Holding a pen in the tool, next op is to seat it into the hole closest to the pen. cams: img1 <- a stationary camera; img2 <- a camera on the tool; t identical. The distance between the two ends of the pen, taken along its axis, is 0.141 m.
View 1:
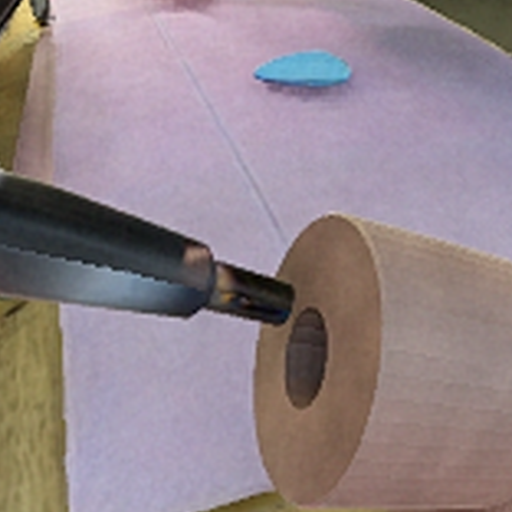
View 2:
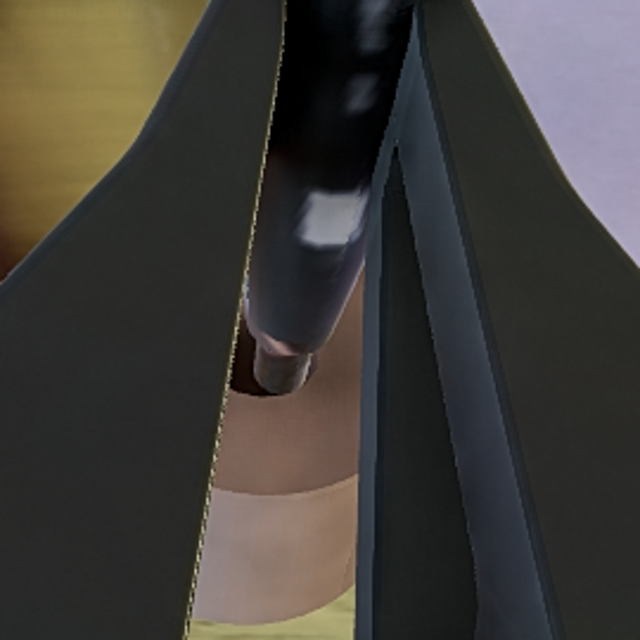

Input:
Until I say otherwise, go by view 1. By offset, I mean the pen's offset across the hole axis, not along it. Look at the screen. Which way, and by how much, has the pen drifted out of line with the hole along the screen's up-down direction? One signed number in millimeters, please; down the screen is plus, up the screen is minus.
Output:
-6.1 mm
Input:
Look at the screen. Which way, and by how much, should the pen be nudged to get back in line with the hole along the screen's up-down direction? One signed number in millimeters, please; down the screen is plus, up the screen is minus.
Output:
+6.1 mm
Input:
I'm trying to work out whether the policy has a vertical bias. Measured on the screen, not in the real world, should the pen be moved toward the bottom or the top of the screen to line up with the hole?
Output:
Bottom
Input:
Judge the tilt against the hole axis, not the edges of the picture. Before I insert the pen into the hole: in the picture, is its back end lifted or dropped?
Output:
Lifted
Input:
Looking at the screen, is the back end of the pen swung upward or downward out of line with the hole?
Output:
upward
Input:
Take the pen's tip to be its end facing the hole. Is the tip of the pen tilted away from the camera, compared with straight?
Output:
Yes
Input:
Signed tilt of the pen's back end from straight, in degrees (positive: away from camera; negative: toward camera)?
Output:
-5°
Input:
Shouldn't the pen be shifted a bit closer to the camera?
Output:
No
